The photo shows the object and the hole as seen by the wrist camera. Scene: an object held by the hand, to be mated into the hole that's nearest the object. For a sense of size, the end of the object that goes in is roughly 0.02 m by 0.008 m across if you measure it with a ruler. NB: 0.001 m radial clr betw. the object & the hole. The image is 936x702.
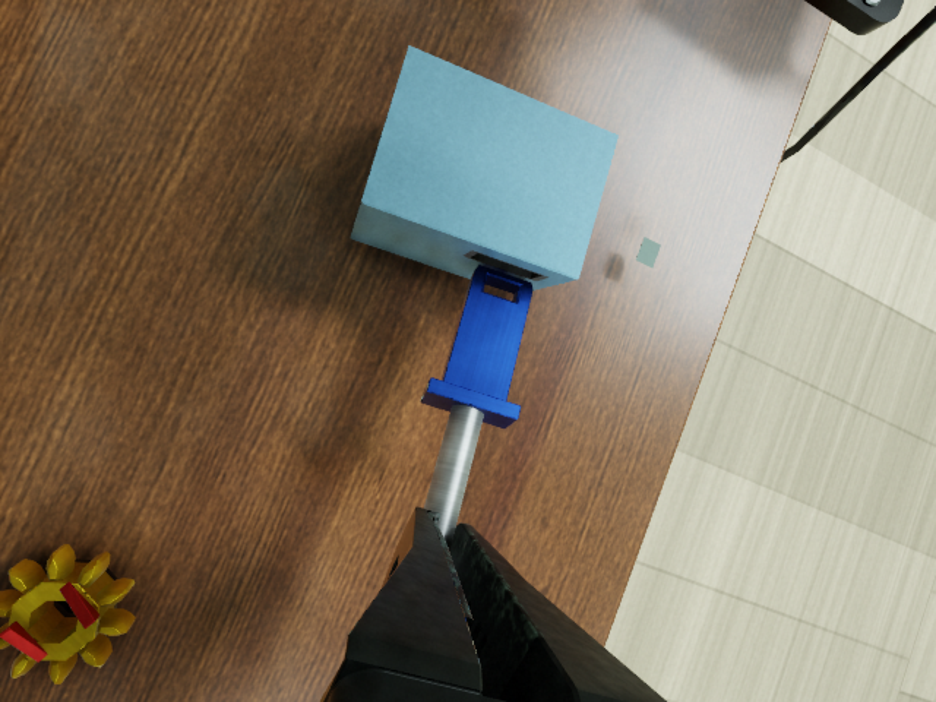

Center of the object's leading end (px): (503, 277)
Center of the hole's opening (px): (505, 266)
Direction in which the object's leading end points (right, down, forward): [0.25, -0.89, 0.37]
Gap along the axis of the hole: 2.2 mm
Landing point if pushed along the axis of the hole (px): (504, 271)

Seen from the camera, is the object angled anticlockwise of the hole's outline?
Yes

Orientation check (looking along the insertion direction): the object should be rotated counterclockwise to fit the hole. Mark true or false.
False

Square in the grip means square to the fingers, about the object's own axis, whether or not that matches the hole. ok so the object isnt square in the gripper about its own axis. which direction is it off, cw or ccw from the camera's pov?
ccw

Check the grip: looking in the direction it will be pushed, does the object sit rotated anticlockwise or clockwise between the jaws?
It sits rotated anticlockwise between the jaws.

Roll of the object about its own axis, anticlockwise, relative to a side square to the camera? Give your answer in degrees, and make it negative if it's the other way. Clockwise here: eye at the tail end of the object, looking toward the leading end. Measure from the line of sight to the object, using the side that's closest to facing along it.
-8

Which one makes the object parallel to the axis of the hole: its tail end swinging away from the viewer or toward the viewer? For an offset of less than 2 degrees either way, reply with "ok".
Away

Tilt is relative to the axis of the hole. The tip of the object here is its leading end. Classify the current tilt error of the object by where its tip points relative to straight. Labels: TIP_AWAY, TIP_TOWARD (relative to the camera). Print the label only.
TIP_AWAY

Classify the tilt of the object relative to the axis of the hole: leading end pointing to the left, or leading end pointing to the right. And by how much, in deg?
Left, 1 degree
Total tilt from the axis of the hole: 18 degrees
